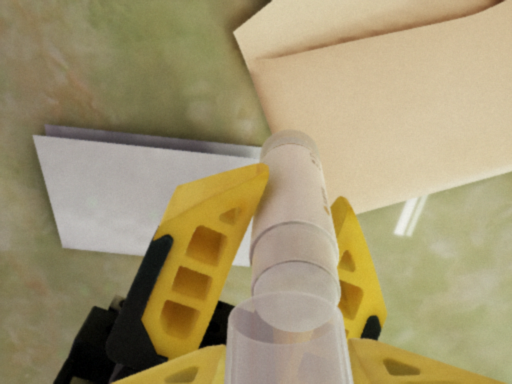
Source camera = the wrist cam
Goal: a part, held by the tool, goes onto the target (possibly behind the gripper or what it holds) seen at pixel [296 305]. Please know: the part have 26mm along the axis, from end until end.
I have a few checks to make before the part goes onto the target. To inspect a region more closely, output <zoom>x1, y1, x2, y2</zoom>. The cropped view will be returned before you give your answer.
<zoom>160, 154, 390, 384</zoom>
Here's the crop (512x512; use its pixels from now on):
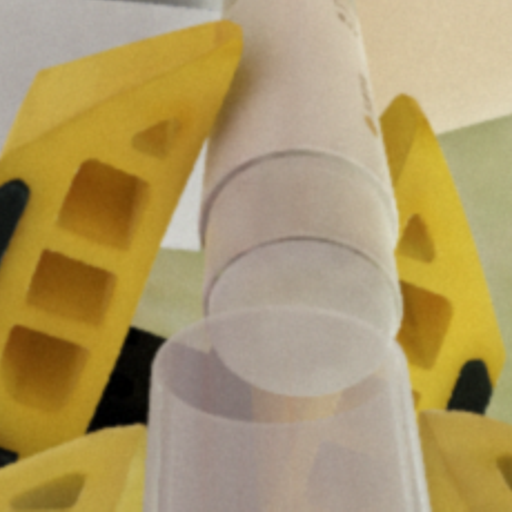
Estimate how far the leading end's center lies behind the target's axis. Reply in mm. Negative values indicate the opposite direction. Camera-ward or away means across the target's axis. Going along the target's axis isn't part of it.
-3
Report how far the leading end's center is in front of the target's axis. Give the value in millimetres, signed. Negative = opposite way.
3
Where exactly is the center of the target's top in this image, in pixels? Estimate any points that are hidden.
[304, 337]
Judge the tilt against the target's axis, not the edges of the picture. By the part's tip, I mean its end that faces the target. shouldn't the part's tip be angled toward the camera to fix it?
no
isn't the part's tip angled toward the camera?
yes
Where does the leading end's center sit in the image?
[278, 370]
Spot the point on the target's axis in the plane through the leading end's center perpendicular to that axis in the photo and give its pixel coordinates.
[307, 388]
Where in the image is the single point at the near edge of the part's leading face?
[273, 302]
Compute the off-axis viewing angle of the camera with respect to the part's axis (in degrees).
62°
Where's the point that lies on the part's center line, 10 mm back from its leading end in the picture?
[283, 469]
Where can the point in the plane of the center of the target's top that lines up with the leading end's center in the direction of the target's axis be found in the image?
[276, 319]
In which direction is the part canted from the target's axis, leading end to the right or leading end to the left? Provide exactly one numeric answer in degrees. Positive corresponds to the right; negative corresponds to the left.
0
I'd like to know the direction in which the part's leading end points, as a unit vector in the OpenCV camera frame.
[0.00, -0.71, 0.70]
